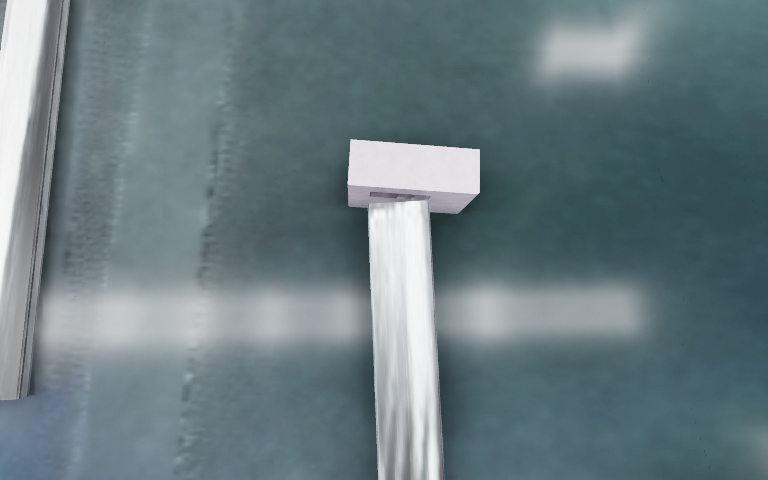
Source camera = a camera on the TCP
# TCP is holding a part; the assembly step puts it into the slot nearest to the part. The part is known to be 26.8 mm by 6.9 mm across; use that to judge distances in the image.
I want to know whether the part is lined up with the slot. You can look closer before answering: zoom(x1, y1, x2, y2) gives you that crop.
zoom(230, 120, 560, 450)
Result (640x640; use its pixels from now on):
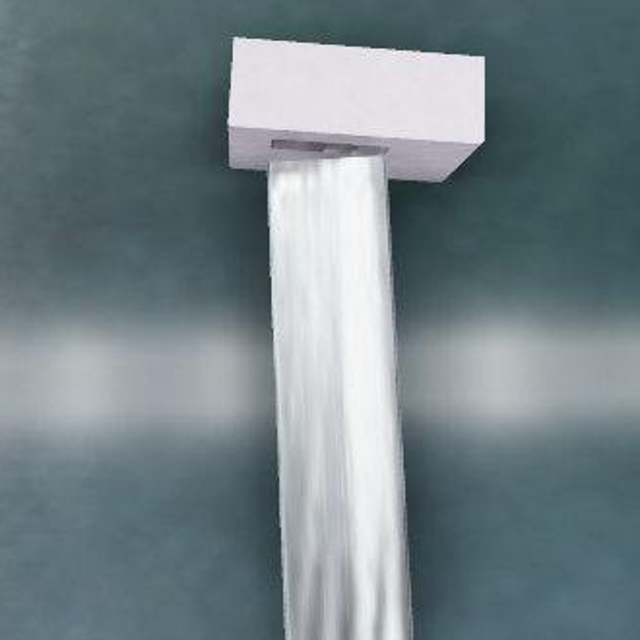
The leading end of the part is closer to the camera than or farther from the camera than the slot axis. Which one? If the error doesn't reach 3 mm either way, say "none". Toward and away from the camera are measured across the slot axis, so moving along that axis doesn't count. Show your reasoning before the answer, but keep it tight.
Leading end at (326, 162), slot at (329, 147)
Gap along the axis ≈ 5.8 mm
Pushed straight in, it lands at (327, 137)
Its miss has a component of 10.2 px closer to the camera
Scale that way ≈ 1.27 px/mm
Offset = 10.2 / 1.27 = 8.0 mm
So: closer
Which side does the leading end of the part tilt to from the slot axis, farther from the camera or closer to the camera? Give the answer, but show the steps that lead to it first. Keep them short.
If it were straight, the part would be seen about 74° from end-on
It's seen about 79° from end-on
Its rear end leans 79 - 74 = 5° farther from the camera, so its leading end points closer to the camera
So: closer
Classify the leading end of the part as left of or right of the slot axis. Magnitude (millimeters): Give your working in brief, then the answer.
Leading end at (326, 162), slot at (329, 147)
Gap along the axis ≈ 5.8 mm
Pushed straight in, it lands at (327, 137)
Its miss has a component of 2.0 px left
Scale that way ≈ 4.27 px/mm
Offset = 2.0 / 4.27 = 0.5 mm
So: 0.5 mm left
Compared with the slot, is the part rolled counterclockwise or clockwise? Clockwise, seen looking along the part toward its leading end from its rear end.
counterclockwise
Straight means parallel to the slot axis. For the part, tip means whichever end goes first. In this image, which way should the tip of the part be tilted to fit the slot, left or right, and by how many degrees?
Right, 5 degrees
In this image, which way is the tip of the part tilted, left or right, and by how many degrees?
Left, 5 degrees
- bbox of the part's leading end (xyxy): [266, 155, 386, 168]
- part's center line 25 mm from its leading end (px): (331, 271)
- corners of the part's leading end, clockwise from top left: (266, 162), (386, 155), (384, 161), (269, 168)
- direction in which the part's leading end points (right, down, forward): [-0.04, -0.99, 0.11]
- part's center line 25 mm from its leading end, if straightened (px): (321, 270)
